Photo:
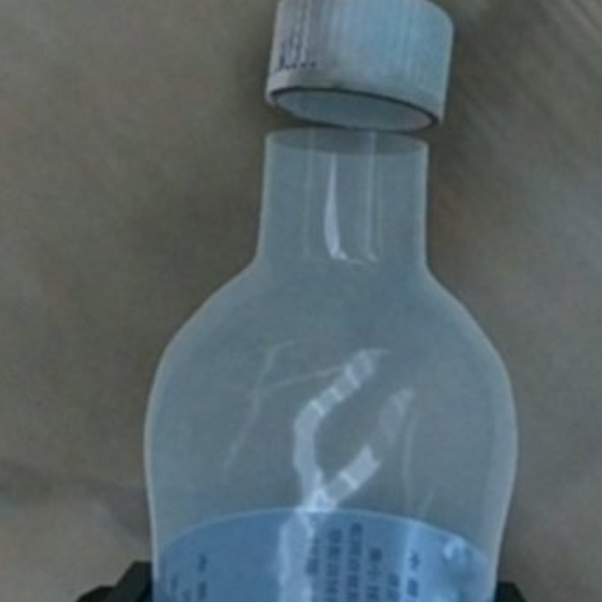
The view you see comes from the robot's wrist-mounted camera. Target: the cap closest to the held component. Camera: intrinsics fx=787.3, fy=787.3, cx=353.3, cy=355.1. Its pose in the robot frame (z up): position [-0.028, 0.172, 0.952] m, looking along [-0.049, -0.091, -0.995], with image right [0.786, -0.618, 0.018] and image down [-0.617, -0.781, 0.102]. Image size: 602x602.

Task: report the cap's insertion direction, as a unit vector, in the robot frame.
[0.72, 0.70, 0.00]
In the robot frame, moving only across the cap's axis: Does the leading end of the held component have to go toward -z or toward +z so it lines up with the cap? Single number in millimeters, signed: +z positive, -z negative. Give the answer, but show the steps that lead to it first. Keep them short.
Move to the right ≈ 0.4 mm, along [0.70, -0.72, -0.01]
Move further from the camera ≈ 15.5 mm, along [-0.01, 0.00, -1.00]
z: 0.4 × -0.01 + 15.5 × -1.0 = -15.5 mm
Answer: -15.5
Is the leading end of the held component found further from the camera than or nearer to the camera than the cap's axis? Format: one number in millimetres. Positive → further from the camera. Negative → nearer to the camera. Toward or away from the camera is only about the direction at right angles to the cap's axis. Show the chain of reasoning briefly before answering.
Leading end at [347, 142], cap at [353, 111]
Gap along the axis ≈ 8.0 mm
Pushed straight in, it lands at [353, 91]
Its miss has a component of 20.6 px nearer to the camera
Scale that way ≈ 1.33 px/mm
Offset = 20.6 / 1.33 = 15.5 mm
Answer: -15.5
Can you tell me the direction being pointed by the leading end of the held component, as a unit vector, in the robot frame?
[0.66, 0.75, 0.01]
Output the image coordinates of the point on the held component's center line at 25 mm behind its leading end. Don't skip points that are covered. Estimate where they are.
[339, 299]
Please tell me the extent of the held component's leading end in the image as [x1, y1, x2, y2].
[266, 127, 427, 154]
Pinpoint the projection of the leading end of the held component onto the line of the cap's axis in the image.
[347, 157]
